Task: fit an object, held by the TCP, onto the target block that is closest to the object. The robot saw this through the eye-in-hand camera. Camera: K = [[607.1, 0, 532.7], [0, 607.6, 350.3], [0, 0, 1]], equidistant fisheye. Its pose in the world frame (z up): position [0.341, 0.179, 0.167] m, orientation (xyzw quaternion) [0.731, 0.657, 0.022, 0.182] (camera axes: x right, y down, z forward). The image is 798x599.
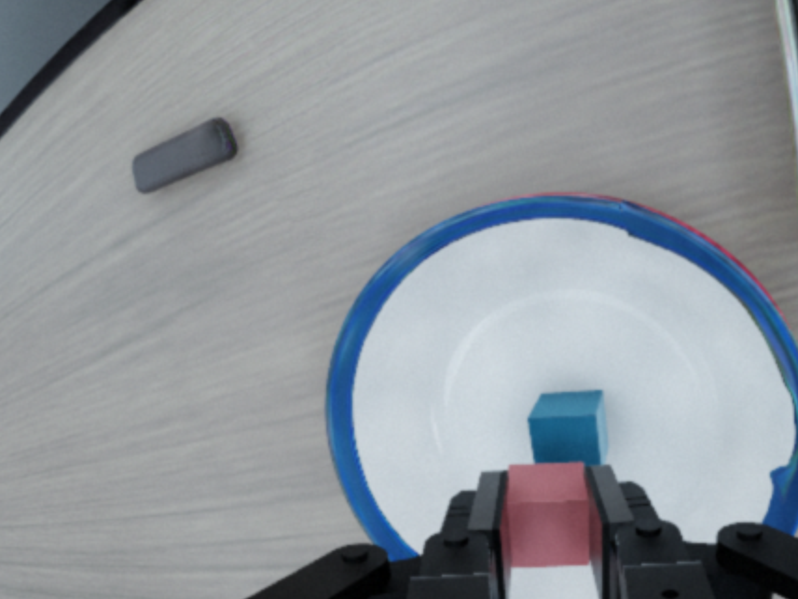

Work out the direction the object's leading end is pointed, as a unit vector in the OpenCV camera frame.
[-0.01, -0.29, 0.96]
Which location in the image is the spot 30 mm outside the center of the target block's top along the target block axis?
[545, 501]
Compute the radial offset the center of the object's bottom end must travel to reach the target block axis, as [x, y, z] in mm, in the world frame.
[-6.7, 3.4, 0.0]
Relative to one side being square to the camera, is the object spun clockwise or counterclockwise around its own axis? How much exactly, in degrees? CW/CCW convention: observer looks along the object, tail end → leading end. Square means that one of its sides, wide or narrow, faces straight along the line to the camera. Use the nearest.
1 deg clockwise
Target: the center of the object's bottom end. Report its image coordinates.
[546, 494]
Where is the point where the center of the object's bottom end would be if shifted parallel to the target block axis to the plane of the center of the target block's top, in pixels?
[556, 468]
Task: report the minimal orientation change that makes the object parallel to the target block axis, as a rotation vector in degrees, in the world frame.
[12, -1, 0]
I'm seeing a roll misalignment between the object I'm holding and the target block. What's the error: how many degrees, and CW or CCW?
6° CW
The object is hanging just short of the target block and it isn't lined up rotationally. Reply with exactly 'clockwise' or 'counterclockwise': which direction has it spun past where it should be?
clockwise
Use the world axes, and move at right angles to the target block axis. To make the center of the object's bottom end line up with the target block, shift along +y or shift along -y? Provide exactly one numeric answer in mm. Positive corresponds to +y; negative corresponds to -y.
3.4
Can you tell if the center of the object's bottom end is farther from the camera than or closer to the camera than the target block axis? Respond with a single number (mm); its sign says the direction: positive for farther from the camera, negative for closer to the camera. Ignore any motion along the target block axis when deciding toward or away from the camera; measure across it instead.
7.5
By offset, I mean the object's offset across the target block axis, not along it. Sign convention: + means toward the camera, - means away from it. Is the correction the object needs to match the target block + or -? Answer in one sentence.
The correction is +.
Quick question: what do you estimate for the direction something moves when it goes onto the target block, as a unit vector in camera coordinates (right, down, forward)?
[0.21, -0.30, 0.93]
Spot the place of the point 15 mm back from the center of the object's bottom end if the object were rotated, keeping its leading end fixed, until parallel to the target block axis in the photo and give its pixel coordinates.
[535, 524]
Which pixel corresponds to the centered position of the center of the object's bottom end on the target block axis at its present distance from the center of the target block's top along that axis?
[555, 472]
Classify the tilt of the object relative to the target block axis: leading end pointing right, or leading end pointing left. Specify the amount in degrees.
11 deg left
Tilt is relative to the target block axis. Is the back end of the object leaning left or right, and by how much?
Right, 11°
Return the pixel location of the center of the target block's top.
[565, 448]
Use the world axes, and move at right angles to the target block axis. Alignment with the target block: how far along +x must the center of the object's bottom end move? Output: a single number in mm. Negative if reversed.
-6.7
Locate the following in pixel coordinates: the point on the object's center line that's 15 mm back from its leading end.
[548, 524]
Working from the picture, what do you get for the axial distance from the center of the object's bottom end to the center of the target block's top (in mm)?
15.2
